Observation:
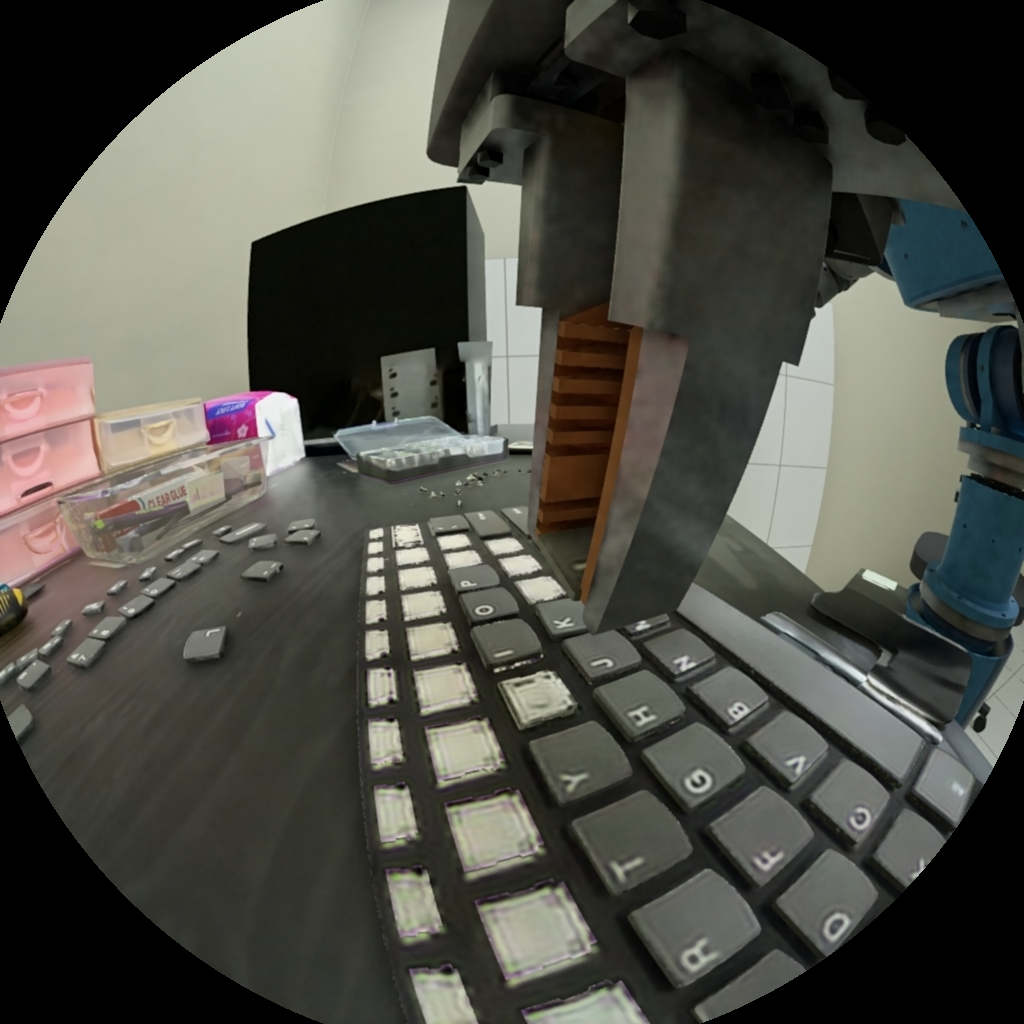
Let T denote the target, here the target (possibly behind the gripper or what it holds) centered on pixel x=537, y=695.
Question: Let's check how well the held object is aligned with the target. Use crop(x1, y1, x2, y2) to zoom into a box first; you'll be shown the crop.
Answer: crop(420, 470, 760, 810)
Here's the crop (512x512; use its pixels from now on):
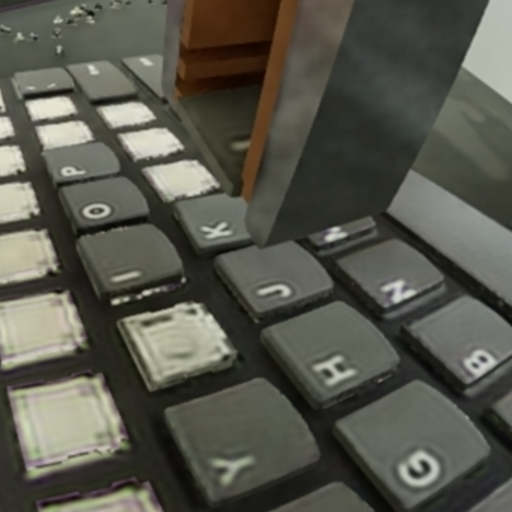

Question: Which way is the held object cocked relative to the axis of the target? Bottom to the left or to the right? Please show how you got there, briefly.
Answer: Bottom at (262, 137)
10 mm back along its center line: (279, 60)
If it were straight, that would be at (267, 50)
The difference has a component of 10.4 px to the right
At about 9.59 px/mm, that's 10.4 / 9.59 = 1.1 mm
Its back end leans asin(1.1 / 10) = 6° that way, so its bottom points to the left
Answer: Left

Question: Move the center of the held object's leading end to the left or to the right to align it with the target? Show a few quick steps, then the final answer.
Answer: Bottom at (262, 137), target at (176, 339)
Gap along the axis ≈ 33.0 mm
Pushed straight on, it lands at (242, 345)
Its miss has a component of 66.2 px to the right
Scale that way ≈ 7.08 px/mm
Offset = 66.2 / 7.08 = 9.4 mm
Answer: Left

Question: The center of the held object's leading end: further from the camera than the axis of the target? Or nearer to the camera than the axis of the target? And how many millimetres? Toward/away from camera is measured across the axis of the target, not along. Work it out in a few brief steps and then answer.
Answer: Bottom at (262, 137), target at (176, 339)
Gap along the axis ≈ 33.0 mm
Pushed straight on, it lands at (242, 345)
Its miss has a component of 2.6 px nearer to the camera
Scale that way ≈ 4.96 px/mm
Offset = 2.6 / 4.96 = 0.5 mm
Answer: Nearer, 0.5 mm

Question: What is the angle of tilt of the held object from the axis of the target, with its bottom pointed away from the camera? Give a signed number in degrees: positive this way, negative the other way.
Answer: +13

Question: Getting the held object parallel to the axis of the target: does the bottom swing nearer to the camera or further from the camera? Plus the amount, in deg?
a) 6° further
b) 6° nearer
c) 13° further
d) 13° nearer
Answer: d

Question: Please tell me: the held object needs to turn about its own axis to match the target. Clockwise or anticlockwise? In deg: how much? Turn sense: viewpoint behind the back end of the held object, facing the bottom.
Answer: Anticlockwise, 1°
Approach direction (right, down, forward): [0.03, 0.95, 0.31]
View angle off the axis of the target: 44°
